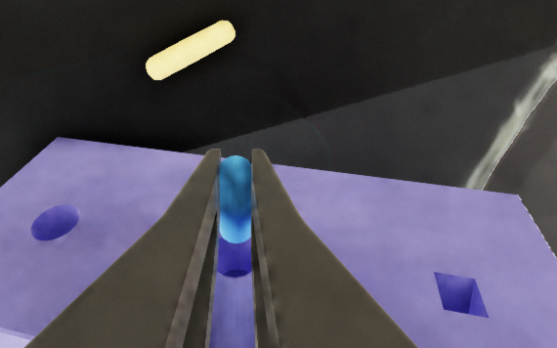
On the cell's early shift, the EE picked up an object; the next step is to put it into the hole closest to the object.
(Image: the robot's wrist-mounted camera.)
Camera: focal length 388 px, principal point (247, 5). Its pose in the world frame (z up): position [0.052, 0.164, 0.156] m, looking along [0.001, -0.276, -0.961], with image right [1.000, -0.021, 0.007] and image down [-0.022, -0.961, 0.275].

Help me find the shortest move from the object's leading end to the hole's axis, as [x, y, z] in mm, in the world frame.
[-0.9, 0.0, -3.9]

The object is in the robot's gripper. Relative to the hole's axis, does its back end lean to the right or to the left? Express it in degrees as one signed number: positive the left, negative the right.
0

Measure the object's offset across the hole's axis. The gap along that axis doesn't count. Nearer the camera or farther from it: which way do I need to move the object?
Farther from it.

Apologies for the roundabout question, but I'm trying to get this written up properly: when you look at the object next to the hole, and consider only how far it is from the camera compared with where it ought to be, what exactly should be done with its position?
Move it farther from the camera

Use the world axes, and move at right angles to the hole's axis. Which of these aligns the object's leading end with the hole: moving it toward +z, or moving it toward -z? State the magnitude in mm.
3.9 mm -z

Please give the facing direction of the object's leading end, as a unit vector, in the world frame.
[-0.01, -0.99, -0.15]

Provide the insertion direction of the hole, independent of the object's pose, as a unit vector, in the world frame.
[0.00, -1.00, 0.00]

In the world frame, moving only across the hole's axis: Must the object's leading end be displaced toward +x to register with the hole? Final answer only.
No

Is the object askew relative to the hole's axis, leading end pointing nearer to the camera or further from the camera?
Further

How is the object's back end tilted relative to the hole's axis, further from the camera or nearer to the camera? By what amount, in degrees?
9° nearer
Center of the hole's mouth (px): (235, 253)
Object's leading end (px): (236, 230)
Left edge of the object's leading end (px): (220, 231)
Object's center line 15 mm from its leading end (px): (235, 193)
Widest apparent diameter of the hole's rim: 51 px
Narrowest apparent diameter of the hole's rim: 44 px
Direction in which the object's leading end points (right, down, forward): [0.01, 0.91, 0.42]
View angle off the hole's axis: 42°
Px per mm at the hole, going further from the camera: 2.9

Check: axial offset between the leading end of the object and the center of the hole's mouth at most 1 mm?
No
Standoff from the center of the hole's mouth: 12.7 mm
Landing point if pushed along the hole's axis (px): (238, 265)
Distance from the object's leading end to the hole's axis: 4.0 mm
